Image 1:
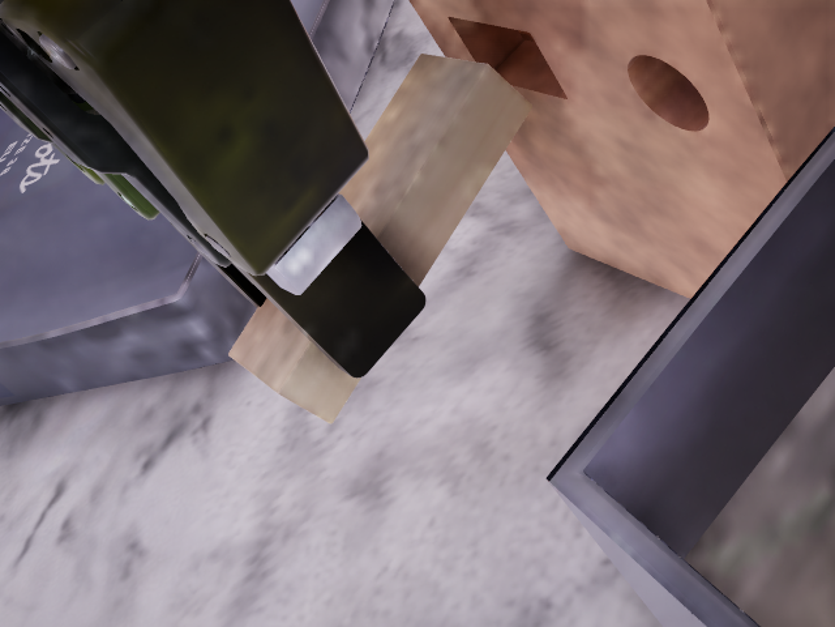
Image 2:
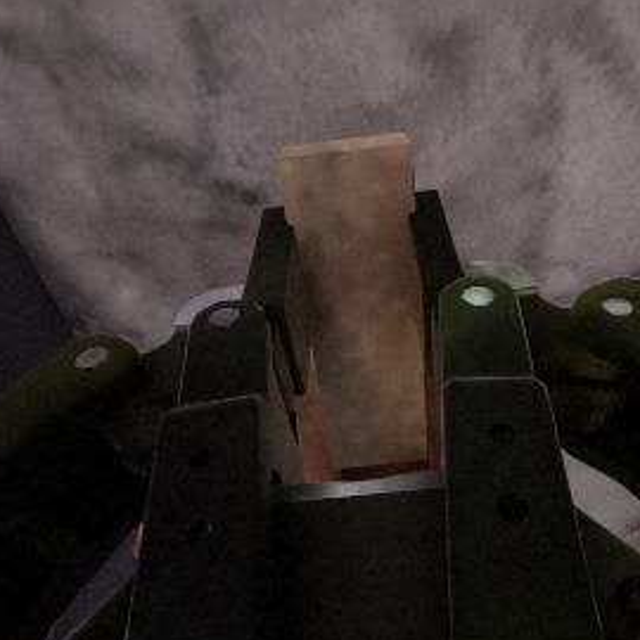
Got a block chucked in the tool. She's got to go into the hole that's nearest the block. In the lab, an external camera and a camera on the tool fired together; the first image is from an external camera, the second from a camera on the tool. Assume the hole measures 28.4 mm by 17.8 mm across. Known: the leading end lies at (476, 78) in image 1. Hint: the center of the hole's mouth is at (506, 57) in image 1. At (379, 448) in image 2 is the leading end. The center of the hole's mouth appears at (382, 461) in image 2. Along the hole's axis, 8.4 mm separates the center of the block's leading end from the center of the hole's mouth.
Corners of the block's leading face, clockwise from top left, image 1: (420, 52), (488, 62), (534, 106), (465, 92)
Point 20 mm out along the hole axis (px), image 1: (442, 123)
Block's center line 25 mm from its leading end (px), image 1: (411, 180)
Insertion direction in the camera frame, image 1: [0.67, -0.72, 0.18]
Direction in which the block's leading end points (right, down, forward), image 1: [0.53, -0.84, 0.06]
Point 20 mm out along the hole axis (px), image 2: (377, 415)
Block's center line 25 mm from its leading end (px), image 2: (370, 370)
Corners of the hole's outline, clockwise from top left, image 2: (335, 439), (429, 435), (433, 484), (332, 488)
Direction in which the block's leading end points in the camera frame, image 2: [0.09, 0.80, 0.59]
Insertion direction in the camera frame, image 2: [0.08, 0.65, 0.76]
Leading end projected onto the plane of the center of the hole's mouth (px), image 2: (382, 466)
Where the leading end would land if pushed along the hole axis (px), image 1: (502, 50)
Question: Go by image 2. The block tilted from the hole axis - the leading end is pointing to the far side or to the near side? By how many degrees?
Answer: 13° to the near side
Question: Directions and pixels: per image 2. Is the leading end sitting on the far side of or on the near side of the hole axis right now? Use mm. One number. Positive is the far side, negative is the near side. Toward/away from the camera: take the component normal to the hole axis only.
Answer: -1.7
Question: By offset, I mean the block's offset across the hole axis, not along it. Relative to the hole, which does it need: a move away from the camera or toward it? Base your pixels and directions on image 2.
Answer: away
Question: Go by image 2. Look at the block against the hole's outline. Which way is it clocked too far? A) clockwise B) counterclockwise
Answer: B
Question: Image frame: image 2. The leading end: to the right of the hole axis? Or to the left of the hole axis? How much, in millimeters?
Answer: 0.3 mm left
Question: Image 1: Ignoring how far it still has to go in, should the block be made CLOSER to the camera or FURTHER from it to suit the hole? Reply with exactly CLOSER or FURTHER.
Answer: FURTHER
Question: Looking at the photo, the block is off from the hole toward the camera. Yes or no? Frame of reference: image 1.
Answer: Yes
